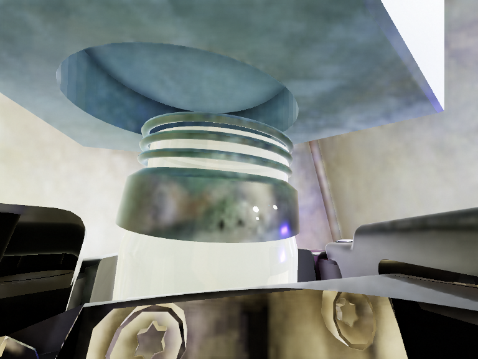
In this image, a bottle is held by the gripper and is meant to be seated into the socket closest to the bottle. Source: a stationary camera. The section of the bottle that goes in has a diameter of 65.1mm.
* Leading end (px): (221, 146)
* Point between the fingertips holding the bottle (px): (209, 270)
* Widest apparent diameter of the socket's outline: 245 px
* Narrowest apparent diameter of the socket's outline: 95 px
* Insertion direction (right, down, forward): [0.02, -1.00, 0.01]
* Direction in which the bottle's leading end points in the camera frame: [0.08, -0.99, 0.10]
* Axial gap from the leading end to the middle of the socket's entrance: 0.42 cm
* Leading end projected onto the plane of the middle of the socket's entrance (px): (221, 136)
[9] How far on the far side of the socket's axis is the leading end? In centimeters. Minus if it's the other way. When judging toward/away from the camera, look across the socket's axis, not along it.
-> 1.54
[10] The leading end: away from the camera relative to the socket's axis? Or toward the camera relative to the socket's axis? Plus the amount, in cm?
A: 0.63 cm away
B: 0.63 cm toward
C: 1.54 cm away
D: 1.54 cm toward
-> C
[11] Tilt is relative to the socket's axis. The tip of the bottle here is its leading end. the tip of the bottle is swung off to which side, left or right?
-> right
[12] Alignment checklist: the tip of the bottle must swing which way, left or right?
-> left
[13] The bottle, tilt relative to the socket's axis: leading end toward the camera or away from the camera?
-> Away
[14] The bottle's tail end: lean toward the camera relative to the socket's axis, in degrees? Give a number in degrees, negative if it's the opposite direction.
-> 4
